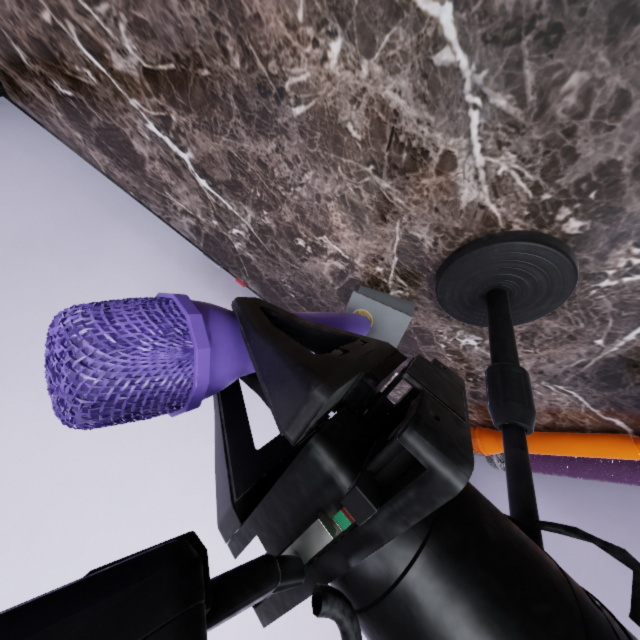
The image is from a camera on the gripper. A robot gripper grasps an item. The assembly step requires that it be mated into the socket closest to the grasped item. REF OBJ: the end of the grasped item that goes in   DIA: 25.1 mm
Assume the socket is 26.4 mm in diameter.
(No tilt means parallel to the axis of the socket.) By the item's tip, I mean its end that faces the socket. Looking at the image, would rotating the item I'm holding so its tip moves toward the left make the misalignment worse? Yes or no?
No
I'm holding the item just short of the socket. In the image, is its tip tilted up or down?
Down
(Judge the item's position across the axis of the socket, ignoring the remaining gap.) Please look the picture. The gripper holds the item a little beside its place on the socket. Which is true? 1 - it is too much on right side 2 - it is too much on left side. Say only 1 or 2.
1
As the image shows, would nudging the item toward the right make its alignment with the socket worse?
Yes
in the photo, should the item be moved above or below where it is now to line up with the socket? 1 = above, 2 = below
1
